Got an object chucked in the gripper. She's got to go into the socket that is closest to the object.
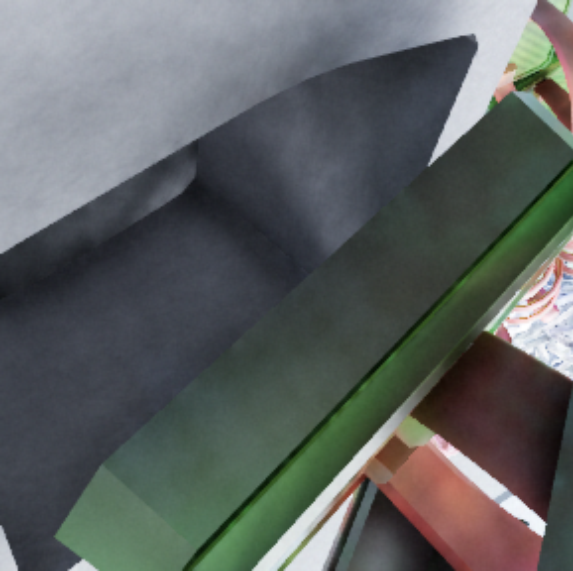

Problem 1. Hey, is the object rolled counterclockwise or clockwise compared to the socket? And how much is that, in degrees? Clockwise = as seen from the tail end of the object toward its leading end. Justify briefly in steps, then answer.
Across its leading end, its midline runs from [129, 538] to [475, 198]
Matched to the socket, that would run from [120, 523] to [456, 233]
So it's rolled about 19° counterclockwise
So: 19 degrees counterclockwise
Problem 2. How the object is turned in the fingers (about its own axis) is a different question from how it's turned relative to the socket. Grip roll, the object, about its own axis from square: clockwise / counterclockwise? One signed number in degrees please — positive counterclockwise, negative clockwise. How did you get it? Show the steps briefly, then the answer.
Across its leading end, its midline runs from [129, 538] to [475, 198]
Square in the fingers, that would run from [120, 522] to [455, 234]
So it's rolled about 19° counterclockwise
So: 19
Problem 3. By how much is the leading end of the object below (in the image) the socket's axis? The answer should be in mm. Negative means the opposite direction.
-2.6
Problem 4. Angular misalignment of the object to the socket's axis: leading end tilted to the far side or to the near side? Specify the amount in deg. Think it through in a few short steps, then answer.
If it were straight, the object would be seen about 76° from end-on
It's seen about 80° from end-on
Its tail end leans 80 - 76 = 4° to the far side, so its leading end points to the near side
So: 4 degrees to the near side
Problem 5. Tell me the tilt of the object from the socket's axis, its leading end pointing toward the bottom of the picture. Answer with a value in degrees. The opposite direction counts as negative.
-1
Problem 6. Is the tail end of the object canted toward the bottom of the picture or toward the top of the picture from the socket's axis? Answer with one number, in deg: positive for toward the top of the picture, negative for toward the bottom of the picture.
-1
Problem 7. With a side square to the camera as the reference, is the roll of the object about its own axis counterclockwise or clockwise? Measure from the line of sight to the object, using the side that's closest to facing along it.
Clockwise
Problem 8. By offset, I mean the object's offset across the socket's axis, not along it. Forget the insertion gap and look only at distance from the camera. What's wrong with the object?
Too far from the camera.
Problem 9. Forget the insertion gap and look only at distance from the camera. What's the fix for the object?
Move it toward the camera.
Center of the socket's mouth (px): [253, 320]
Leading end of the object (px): [327, 344]
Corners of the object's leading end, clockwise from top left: [16, 527], [542, 53], [438, 278], [180, 543]
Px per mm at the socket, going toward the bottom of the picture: 12.2
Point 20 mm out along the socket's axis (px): [431, 476]
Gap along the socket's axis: 5.6 mm
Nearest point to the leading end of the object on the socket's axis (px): [301, 363]
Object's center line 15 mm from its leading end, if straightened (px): [457, 457]
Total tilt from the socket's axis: 4 degrees
